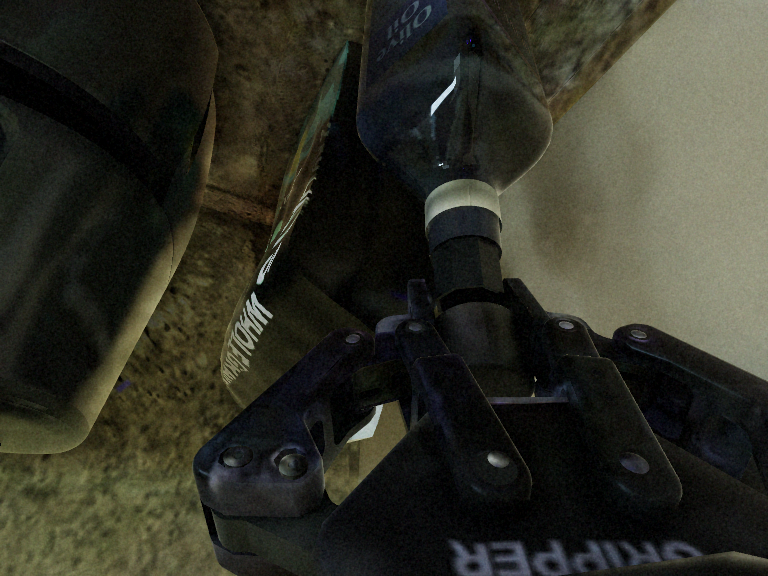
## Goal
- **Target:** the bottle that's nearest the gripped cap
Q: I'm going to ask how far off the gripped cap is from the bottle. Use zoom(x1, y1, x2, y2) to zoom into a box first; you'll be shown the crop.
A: zoom(390, 240, 570, 420)
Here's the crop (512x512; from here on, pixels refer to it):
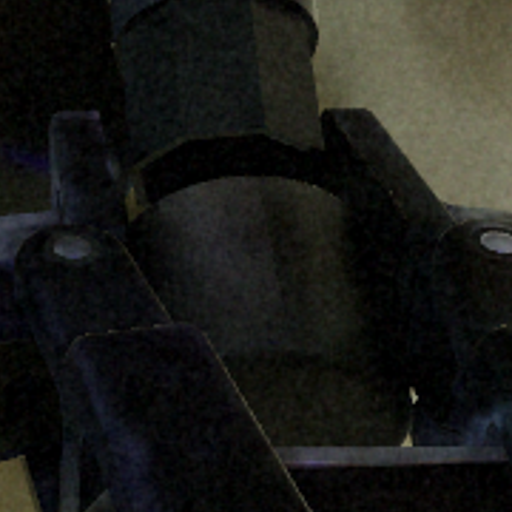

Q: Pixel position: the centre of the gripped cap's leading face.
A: [235, 263]

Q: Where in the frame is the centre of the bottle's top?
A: [227, 179]

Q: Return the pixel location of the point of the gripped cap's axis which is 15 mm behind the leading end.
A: [254, 360]

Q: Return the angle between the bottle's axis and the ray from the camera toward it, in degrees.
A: 62

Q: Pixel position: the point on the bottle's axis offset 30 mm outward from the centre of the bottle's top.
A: [248, 398]

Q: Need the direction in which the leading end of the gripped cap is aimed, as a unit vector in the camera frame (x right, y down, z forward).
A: [0.01, -0.69, 0.72]

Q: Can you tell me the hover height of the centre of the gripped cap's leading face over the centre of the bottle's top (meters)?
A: 0.013

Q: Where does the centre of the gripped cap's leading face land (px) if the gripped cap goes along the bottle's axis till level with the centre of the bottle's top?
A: [227, 175]

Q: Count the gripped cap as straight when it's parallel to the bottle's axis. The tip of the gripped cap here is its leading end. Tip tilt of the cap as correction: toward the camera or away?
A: As correction, the tip should be tilted 15° toward the camera.

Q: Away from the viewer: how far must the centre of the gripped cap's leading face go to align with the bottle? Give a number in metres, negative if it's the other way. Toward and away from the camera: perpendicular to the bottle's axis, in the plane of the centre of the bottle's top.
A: +0.001

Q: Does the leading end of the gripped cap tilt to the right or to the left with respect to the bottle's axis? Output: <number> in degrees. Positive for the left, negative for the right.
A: +4

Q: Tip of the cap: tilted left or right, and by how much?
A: Left by 4°
